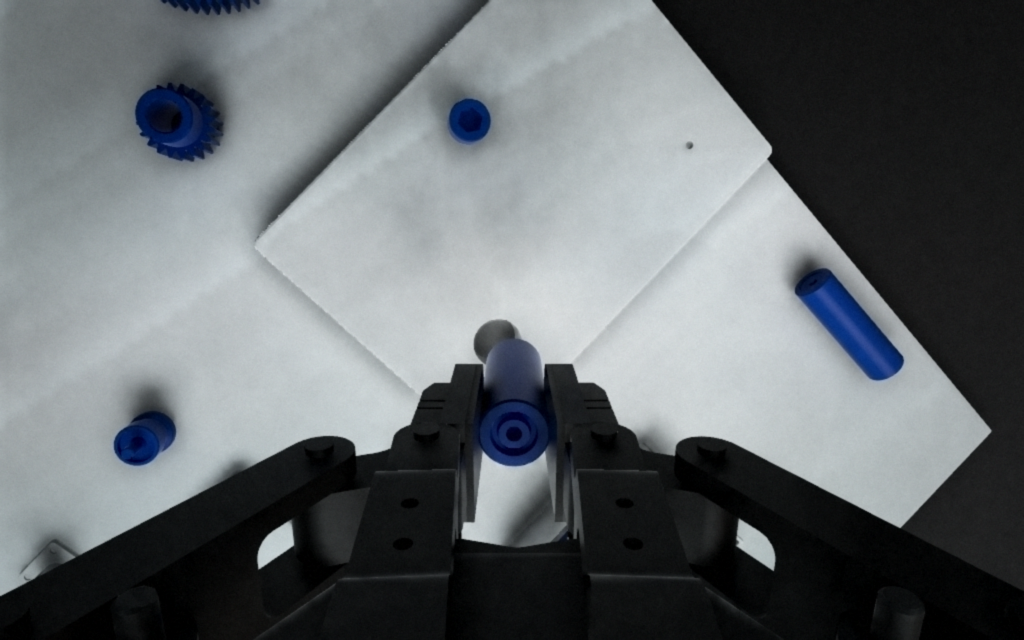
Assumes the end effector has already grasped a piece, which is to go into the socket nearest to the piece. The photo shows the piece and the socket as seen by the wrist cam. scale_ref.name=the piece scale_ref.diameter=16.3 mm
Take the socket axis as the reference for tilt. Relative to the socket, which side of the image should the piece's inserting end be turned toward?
Left
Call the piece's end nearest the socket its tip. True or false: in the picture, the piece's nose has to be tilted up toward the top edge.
False
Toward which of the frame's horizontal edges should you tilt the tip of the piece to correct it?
Toward the bottom edge
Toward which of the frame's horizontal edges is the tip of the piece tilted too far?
Toward the top edge
